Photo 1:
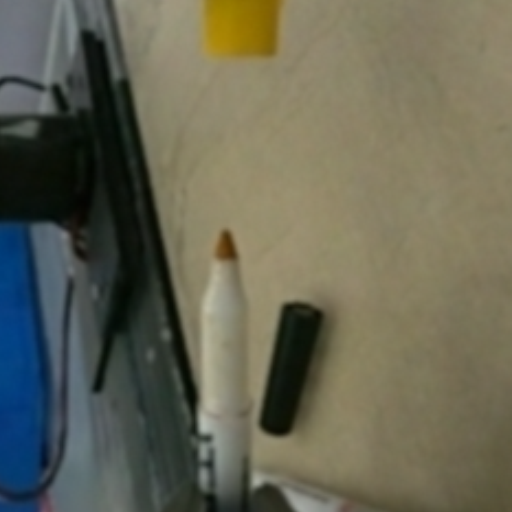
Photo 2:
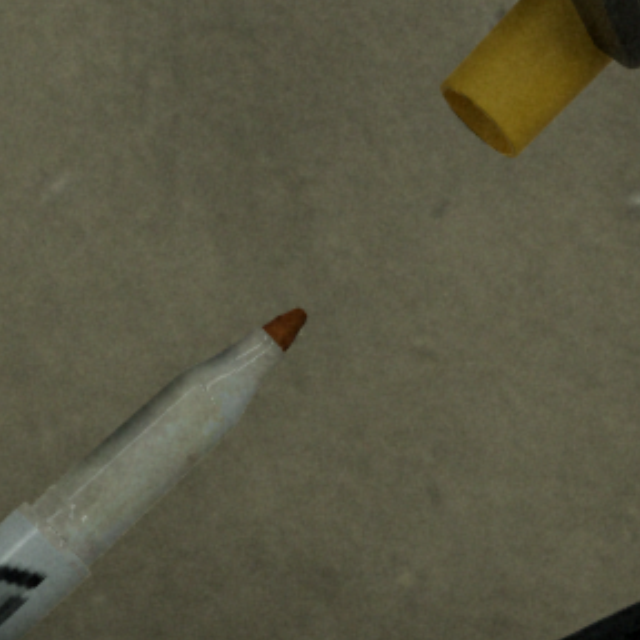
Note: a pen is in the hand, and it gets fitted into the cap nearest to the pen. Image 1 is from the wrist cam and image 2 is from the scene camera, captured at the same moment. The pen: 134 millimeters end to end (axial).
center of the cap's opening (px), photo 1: [240, 54]
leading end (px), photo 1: [226, 229]
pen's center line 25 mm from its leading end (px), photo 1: [226, 362]
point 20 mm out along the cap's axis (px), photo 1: [238, 182]
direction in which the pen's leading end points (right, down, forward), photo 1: [0.02, -0.79, -0.61]
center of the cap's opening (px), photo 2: [477, 121]
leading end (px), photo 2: [304, 311]
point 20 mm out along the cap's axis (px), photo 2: [345, 260]
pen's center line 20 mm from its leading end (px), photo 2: [159, 445]
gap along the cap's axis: 27 mm
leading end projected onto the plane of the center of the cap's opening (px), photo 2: [486, 121]
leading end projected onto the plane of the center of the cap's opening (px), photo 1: [228, 55]

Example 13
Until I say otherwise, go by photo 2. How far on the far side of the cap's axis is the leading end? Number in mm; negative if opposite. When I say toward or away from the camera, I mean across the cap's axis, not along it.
-3

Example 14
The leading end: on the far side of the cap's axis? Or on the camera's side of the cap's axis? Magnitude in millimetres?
3 mm to the camera's side

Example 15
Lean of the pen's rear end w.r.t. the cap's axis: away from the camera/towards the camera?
away

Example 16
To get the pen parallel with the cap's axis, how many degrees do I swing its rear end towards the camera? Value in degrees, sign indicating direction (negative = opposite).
+3

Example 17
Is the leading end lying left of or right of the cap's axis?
right

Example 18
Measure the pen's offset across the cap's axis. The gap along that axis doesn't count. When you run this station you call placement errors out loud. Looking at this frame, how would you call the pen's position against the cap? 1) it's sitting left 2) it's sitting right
2

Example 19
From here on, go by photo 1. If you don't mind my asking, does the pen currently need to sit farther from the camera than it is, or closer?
farther

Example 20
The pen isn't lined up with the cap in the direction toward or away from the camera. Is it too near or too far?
Too near
